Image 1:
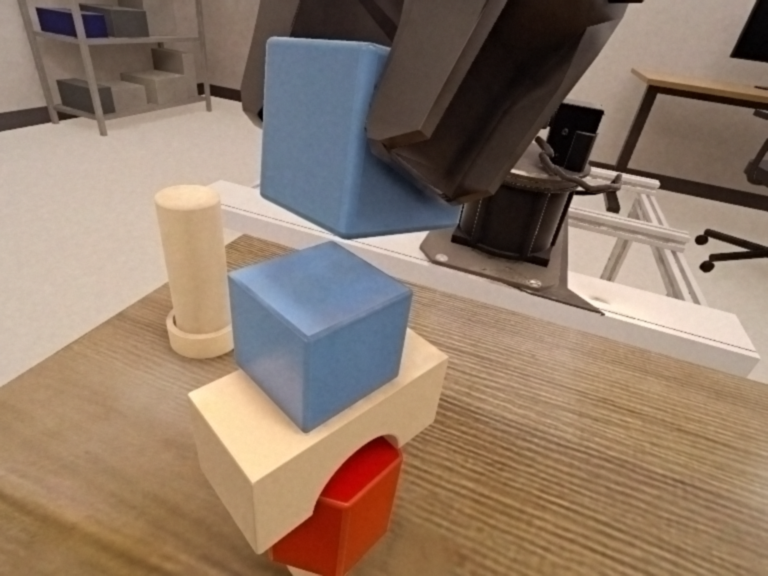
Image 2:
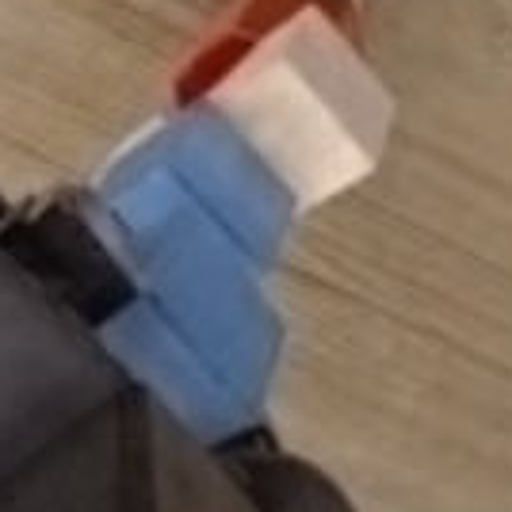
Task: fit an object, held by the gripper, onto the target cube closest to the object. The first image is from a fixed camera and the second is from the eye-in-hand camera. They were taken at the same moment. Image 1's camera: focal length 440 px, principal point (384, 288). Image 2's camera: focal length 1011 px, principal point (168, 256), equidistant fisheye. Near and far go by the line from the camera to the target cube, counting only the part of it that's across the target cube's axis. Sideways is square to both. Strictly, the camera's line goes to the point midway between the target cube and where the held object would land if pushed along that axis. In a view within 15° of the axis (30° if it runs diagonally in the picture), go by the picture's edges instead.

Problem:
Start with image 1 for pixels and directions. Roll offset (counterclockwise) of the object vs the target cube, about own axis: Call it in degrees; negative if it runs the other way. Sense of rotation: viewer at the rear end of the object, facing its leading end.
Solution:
-3

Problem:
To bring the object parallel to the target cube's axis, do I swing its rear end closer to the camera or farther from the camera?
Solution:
closer

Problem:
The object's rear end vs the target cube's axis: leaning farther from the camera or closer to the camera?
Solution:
farther

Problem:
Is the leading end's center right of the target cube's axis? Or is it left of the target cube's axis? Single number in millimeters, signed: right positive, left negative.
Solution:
7.1

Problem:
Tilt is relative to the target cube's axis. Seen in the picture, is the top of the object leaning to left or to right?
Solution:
right

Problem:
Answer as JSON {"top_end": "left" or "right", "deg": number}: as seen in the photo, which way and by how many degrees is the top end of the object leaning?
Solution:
{"top_end": "right", "deg": 3}

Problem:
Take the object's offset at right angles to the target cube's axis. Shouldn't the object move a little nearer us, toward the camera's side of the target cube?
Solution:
Yes

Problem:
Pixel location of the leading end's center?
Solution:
(359, 213)

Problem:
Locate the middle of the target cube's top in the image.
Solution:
(321, 280)

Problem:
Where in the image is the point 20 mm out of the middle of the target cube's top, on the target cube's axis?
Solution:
(325, 194)

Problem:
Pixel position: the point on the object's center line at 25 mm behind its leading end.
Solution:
(377, 80)

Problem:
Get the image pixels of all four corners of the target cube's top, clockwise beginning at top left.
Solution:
(224, 271), (332, 237), (416, 290), (306, 342)

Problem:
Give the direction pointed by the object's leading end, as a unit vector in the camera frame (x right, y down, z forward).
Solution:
[-0.16, 0.91, 0.39]

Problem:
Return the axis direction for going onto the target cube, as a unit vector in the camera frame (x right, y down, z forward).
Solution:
[-0.11, 0.83, 0.54]

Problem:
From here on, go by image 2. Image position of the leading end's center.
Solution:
(172, 305)

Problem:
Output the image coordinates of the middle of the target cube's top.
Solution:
(162, 253)

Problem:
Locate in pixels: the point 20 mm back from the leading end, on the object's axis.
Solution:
(139, 366)

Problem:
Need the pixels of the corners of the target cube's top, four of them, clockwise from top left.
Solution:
(58, 233), (163, 156), (273, 275), (161, 339)

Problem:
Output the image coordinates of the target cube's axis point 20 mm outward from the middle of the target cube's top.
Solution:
(126, 319)

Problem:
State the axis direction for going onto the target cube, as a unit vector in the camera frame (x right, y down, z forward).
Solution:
[0.31, -0.56, 0.77]

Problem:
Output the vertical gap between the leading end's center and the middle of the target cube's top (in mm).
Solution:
16.1 mm

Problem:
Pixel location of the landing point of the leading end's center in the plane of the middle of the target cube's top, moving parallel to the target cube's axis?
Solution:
(198, 253)

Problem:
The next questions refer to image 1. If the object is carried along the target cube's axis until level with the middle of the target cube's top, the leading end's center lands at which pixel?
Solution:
(353, 279)

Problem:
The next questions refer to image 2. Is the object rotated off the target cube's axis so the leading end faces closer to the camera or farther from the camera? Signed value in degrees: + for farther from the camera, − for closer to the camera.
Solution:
10
